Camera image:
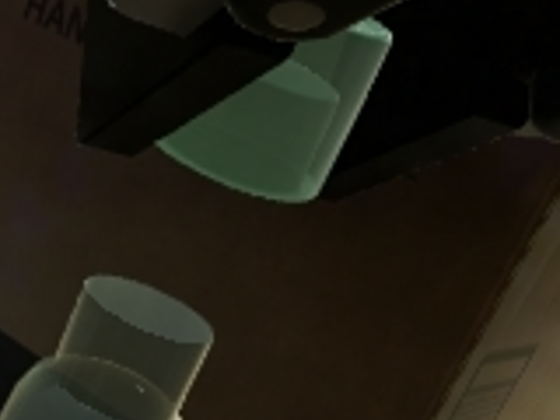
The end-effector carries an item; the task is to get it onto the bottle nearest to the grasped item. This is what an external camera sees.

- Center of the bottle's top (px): (150, 308)
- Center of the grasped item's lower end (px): (229, 156)
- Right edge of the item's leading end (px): (317, 194)
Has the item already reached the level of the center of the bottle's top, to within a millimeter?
No
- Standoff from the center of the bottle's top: 22.9 mm
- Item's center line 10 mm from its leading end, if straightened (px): (263, 79)
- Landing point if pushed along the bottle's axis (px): (158, 314)
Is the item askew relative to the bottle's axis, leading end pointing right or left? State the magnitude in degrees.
Right, 2 deg
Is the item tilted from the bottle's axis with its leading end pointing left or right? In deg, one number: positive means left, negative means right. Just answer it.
-2
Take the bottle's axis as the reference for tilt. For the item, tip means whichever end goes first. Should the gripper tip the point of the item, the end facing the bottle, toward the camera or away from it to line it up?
Toward the camera
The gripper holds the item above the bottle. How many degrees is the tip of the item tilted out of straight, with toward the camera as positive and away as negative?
-8°
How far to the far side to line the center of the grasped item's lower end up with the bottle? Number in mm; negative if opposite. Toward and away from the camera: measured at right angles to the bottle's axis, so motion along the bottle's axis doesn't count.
+1.1
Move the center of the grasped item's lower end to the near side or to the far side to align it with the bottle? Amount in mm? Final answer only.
Far side, 1.1 mm
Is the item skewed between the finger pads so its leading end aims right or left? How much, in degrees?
0 deg
